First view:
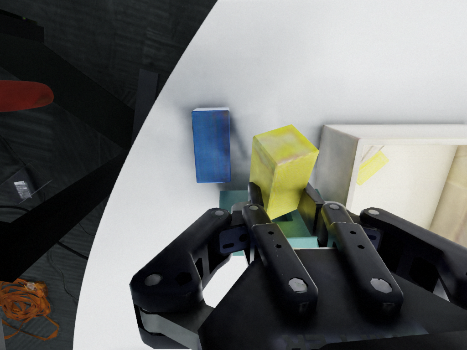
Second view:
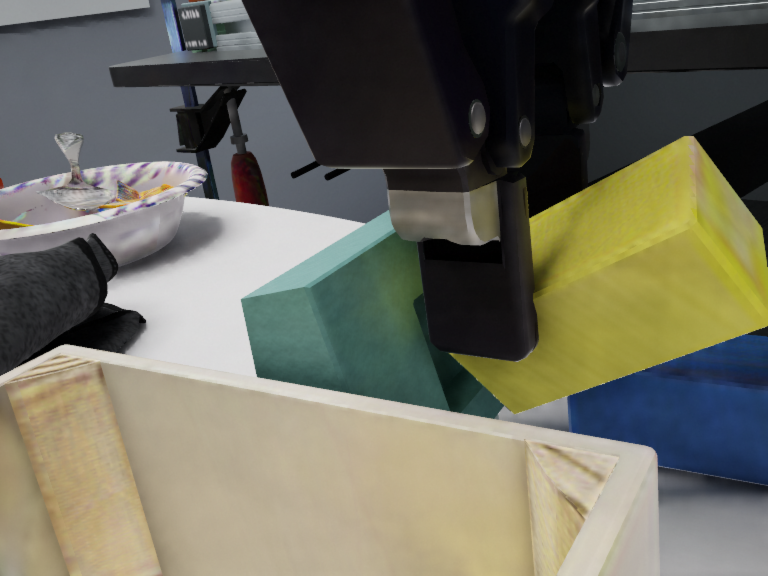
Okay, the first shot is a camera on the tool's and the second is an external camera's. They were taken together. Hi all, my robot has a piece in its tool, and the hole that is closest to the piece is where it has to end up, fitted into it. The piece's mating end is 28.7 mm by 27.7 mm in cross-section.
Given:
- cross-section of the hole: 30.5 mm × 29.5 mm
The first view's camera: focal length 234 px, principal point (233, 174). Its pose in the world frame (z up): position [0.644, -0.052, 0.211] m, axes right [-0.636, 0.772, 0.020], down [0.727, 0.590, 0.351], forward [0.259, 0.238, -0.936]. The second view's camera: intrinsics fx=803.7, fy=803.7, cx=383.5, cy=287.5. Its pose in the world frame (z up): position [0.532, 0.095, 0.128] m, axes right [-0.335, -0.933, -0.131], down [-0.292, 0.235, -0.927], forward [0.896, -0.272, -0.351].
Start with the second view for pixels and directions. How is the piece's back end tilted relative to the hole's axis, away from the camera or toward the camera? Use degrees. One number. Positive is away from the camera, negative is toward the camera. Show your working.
If it were straight, the piece would be seen about 62° from end-on
It's seen about 57° from end-on
Its back end leans 62 - 57 = 5° toward the camera, so its leading end points away from the camera
Final answer: -5

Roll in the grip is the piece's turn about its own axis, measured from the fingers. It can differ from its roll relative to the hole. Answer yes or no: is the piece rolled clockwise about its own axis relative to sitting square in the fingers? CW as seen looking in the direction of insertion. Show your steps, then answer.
Across its leading end, its midline runs from (444, 296) to (520, 370)
Square in the fingers, that would run from (453, 282) to (514, 385)
So it's rolled about 24° counterclockwise
Final answer: No

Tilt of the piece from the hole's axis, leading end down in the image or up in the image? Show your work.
Leading end at (483, 334)
50 mm back along its center line: (685, 244)
If it were straight, that would be at (710, 305)
The difference has a component of 63.8 px up in the image
At about 5.2 px/mm, that's 63.8 / 5.2 = 12.3 mm
Its back end leans asin(12.3 / 50) = 14° that way, so its leading end points down in the image
Final answer: Down

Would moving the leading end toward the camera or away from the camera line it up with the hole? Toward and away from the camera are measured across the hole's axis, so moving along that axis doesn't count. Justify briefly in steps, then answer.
The second view: leading end at (483, 334), hole at (461, 334)
The first view: leading end at (272, 201), hole at (269, 208)
Let g be the gap along the axis, d the offset away from the second view's camera, and s the offset downward in the second view
s ≈ 0.7 mm
In the second view it looks 4.9 mm out along the axis: 0.87 g + 0.5 d = 4.9
In the first view it looks 1.9 mm across the axis (right is positive): -0.99 d + 0.15 s = 1.9
Solving: g = 6.7 mm, d = -1.8 mm
Final answer: Away

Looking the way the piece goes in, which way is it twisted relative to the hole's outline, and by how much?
Counterclockwise, 23°

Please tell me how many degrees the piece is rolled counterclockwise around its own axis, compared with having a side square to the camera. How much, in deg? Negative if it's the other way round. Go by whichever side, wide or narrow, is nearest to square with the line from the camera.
+35
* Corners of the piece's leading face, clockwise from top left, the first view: (247, 194), (279, 182), (298, 208), (265, 222)
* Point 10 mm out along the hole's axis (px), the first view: (270, 198)
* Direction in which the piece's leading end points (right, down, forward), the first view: [0.01, 0.66, 0.75]
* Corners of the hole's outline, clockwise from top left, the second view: (412, 301), (469, 254), (504, 361), (453, 421)
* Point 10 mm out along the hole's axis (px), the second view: (499, 329)
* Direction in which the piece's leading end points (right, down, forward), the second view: [-0.70, 0.38, 0.61]
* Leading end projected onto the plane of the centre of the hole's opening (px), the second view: (458, 337)
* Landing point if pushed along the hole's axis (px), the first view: (271, 208)

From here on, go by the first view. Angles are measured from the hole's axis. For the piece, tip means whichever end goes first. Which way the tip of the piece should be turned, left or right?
It should be turned to the right.

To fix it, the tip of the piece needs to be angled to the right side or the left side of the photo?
It needs to be angled to the right side.
